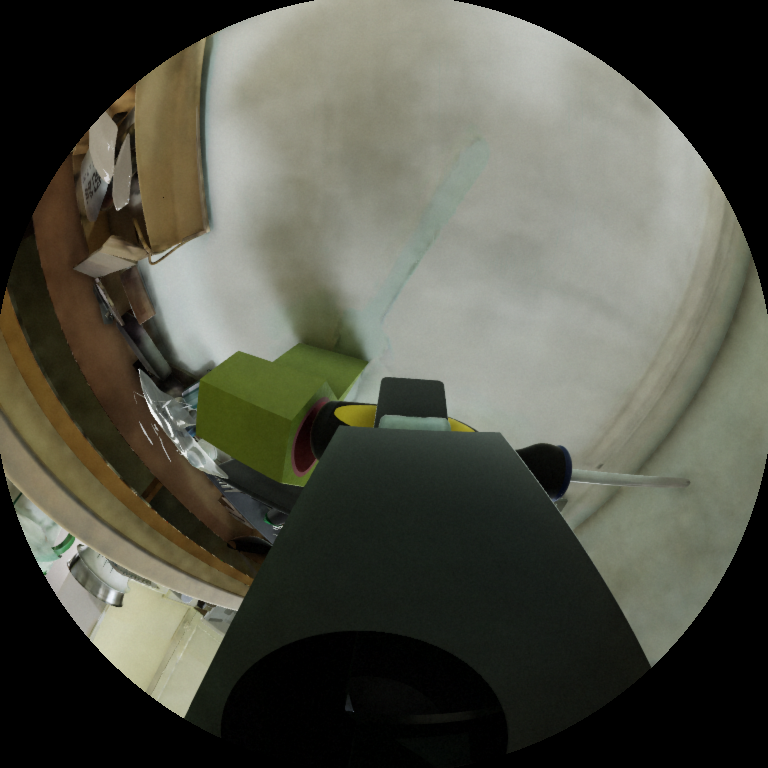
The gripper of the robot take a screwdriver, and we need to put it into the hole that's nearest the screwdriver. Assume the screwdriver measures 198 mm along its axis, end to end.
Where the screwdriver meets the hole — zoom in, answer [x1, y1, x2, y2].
[230, 340, 410, 520]
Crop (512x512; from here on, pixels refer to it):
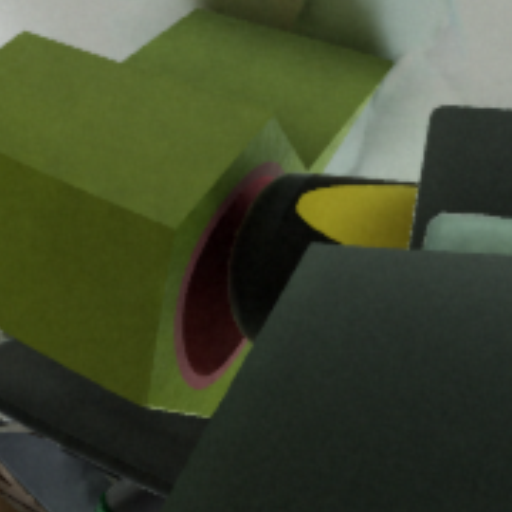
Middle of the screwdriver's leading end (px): (248, 252)
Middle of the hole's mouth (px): (237, 277)
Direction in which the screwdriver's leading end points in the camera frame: [-0.97, -0.19, 0.15]
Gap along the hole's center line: 0.2 cm
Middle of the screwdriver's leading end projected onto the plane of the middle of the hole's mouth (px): (237, 248)
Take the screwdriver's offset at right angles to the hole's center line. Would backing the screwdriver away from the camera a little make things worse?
No
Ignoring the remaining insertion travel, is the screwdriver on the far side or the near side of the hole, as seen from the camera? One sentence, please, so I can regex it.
It is on the near side.
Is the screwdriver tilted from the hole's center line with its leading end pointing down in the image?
Yes
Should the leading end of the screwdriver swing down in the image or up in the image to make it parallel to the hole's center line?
Up
